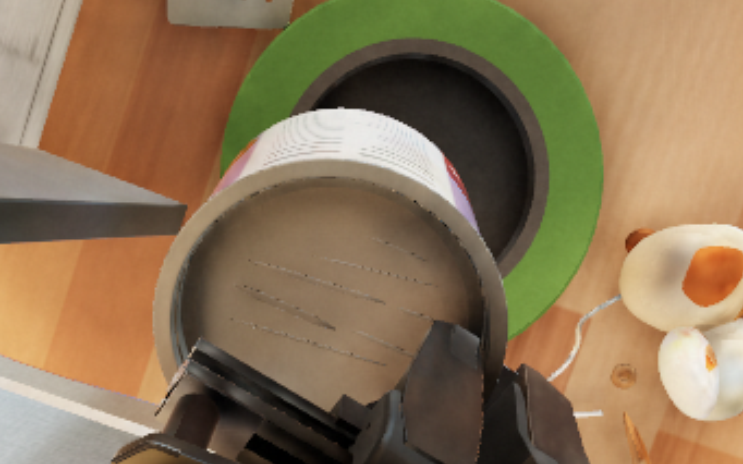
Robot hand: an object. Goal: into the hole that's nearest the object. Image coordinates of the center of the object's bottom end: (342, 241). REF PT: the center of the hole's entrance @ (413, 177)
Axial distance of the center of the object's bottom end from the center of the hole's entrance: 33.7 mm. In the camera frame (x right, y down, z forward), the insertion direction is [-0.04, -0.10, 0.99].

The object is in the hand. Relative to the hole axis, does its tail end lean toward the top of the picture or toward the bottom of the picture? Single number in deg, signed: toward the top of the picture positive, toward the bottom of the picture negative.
-16

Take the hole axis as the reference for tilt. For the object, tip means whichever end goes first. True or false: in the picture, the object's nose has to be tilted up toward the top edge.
False

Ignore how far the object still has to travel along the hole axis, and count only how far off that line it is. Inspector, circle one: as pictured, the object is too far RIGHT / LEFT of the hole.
Left

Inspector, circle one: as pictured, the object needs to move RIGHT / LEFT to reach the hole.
Right

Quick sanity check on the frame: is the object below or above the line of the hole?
Below

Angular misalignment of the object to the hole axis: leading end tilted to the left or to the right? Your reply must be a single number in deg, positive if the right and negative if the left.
+1

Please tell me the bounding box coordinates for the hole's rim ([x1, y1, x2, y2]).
[290, 53, 534, 299]

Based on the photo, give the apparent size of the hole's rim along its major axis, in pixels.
247 px

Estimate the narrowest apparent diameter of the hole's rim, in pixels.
243 px

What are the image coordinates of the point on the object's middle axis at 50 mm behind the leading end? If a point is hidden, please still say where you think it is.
(332, 325)

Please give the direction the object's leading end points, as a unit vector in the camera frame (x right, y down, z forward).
[-0.01, -0.37, 0.93]

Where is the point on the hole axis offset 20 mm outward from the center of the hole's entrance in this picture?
(418, 175)

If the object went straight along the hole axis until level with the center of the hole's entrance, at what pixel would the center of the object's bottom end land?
(344, 236)
